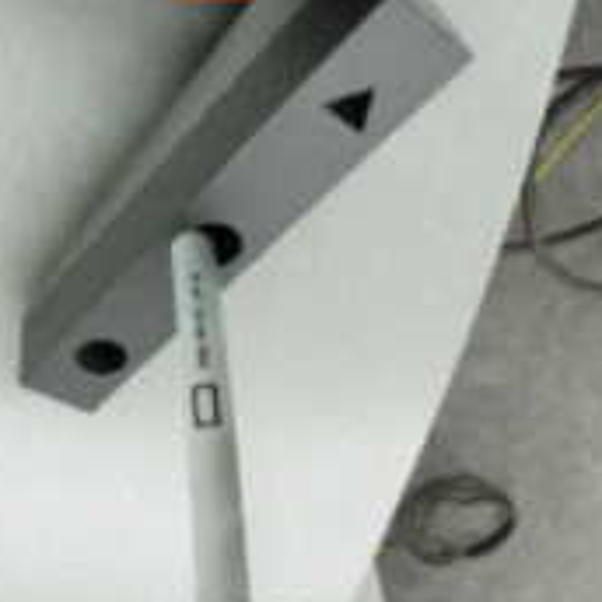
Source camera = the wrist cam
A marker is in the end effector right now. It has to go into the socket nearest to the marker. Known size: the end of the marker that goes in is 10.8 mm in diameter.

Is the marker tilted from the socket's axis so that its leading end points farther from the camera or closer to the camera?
Closer
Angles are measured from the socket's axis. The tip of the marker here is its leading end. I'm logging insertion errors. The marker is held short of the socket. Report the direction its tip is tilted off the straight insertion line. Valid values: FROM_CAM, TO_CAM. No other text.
TO_CAM
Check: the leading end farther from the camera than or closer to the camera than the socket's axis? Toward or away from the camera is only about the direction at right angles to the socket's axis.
Closer
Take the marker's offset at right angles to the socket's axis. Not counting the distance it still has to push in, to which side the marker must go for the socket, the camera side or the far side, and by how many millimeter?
To the far side, 5.7 mm.
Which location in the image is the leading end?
[192, 245]
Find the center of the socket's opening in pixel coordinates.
[212, 246]
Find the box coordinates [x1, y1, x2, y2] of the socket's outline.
[182, 223, 242, 268]
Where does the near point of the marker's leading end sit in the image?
[190, 229]
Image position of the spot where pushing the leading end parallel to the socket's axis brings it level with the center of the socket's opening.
[190, 232]
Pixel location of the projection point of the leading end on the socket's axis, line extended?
[214, 259]
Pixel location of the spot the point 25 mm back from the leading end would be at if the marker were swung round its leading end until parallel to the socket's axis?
[200, 316]
